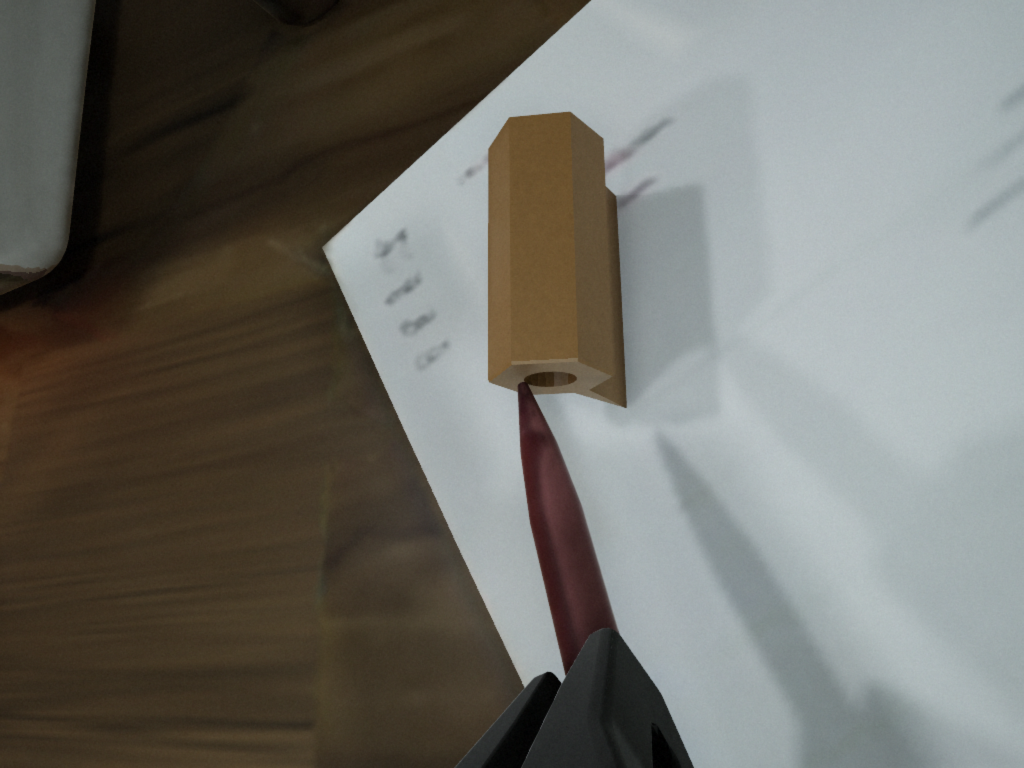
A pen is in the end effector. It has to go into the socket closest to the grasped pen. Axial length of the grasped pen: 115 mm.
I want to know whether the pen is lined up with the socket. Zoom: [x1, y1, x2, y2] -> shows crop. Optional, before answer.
[420, 270, 660, 510]
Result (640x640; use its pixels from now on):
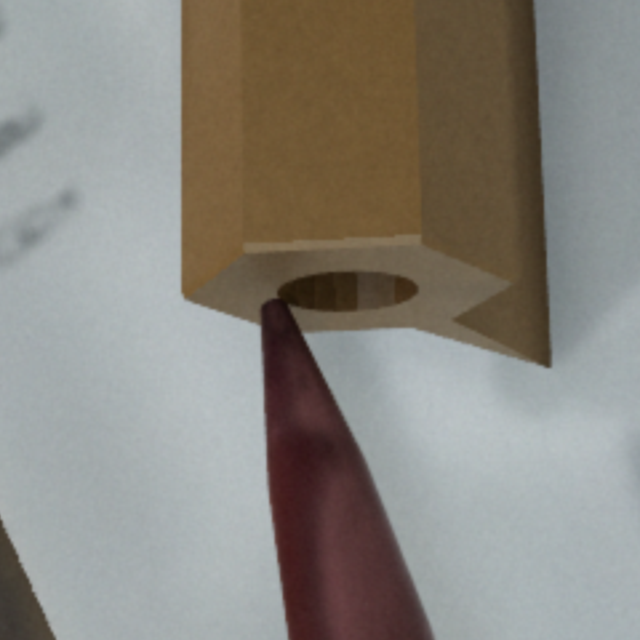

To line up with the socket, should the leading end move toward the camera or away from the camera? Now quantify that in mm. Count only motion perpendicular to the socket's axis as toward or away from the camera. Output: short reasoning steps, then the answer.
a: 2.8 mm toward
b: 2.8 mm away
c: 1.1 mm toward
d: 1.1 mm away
Leading end at (272, 302), socket at (347, 291)
Gap along the axis ≈ 1.6 mm
Pushed straight in, it lands at (272, 281)
Its miss has a component of 11.3 px toward the camera
Scale that way ≈ 4.02 px/mm
Offset = 11.3 / 4.02 = 2.8 mm
So: b

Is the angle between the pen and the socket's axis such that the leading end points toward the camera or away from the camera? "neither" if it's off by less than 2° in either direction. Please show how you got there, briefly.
If it were straight, the pen would be seen about 74° from end-on
It's seen about 49° from end-on
Its tail end leans 74 - 49 = 25° toward the camera, so its leading end points away from the camera
So: away
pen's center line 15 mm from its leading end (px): (314, 466)
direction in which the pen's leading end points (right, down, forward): [-0.18, -0.73, 0.66]
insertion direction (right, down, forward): [-0.01, -0.96, 0.28]
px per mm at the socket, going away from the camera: 4.0
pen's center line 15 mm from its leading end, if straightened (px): (274, 510)
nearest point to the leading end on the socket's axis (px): (348, 312)
